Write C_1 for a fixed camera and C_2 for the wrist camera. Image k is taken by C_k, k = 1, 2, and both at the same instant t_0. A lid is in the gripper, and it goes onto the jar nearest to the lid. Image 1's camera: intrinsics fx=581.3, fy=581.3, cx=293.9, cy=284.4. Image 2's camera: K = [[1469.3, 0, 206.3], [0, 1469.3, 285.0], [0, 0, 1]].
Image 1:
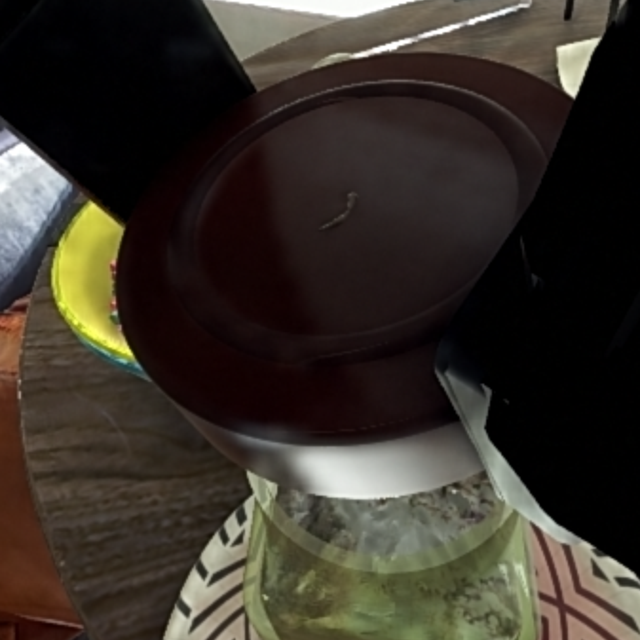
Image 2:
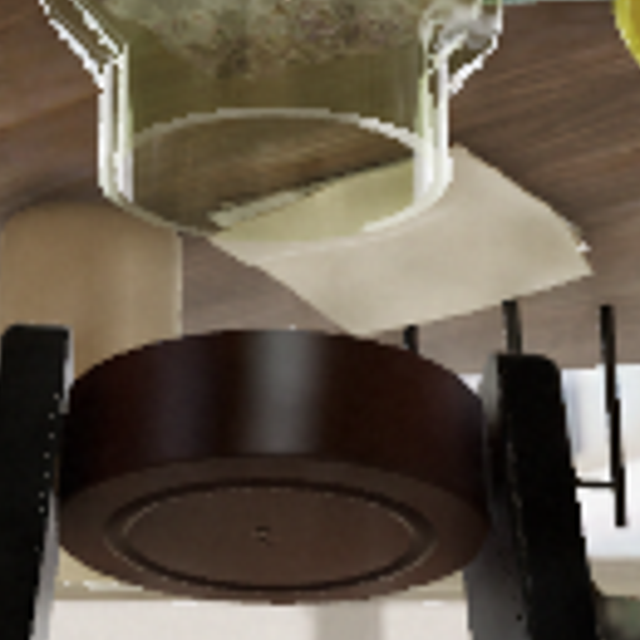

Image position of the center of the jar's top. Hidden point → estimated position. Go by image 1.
[380, 426]

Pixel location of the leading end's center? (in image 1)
[368, 282]

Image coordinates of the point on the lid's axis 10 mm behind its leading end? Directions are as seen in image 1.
[351, 216]

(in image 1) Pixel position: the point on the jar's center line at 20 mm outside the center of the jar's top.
[372, 329]

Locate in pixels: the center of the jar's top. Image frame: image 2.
[273, 182]

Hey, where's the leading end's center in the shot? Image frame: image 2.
[270, 426]

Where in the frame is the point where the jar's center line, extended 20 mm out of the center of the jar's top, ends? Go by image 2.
[272, 356]

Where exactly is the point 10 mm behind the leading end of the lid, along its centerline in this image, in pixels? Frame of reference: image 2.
[269, 517]

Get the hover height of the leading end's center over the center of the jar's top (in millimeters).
28

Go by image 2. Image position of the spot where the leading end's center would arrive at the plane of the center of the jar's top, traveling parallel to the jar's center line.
[271, 181]

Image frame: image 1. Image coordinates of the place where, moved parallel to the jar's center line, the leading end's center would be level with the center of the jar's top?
[381, 427]

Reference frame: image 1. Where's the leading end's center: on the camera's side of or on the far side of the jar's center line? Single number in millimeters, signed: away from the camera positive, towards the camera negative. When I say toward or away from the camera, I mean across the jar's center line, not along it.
0

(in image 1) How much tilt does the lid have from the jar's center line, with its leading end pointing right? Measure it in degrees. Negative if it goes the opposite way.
6

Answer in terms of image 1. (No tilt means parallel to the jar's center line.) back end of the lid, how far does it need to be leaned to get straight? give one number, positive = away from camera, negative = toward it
+9°

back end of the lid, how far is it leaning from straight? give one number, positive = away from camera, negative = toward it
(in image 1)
-9°
